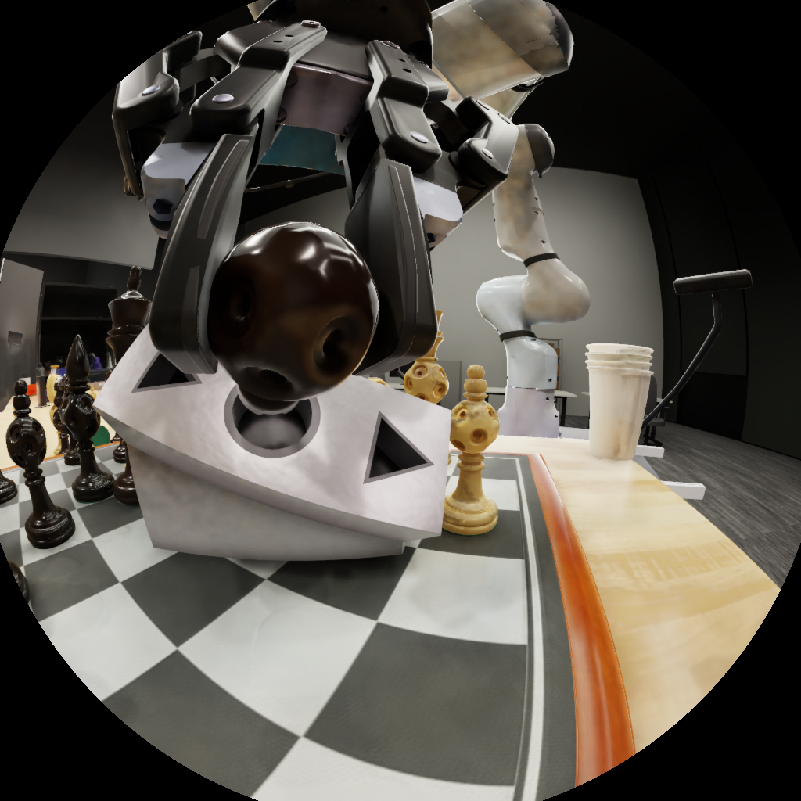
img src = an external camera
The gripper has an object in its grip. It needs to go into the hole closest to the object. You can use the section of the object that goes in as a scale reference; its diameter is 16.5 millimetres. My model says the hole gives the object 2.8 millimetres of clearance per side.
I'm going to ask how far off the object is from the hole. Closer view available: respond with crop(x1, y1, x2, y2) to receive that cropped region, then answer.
crop(90, 100, 450, 460)
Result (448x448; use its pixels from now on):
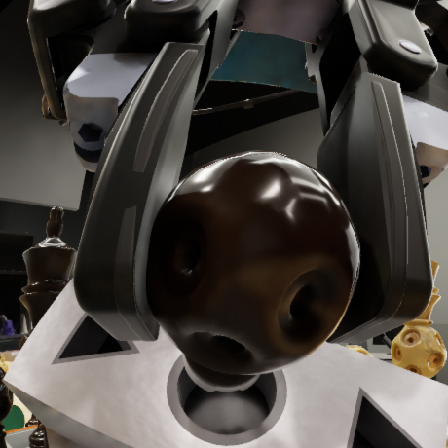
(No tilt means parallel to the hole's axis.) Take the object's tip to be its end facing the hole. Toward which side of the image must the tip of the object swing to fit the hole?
Right
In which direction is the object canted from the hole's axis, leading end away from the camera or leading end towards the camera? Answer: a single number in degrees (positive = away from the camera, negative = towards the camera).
10
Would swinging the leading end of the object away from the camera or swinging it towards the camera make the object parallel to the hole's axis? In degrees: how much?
Towards, 10°
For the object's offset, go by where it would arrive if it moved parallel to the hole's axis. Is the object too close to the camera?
No.
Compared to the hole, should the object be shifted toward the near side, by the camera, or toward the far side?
Toward the near side, 1 mm.
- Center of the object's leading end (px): (223, 354)
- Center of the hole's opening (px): (227, 386)
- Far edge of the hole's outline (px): (228, 343)
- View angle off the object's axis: 22°
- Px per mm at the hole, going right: 4.5
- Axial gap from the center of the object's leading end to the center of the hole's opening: 11 mm
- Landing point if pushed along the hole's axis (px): (223, 380)
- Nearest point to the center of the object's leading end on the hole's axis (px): (228, 360)
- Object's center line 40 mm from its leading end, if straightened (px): (244, 164)
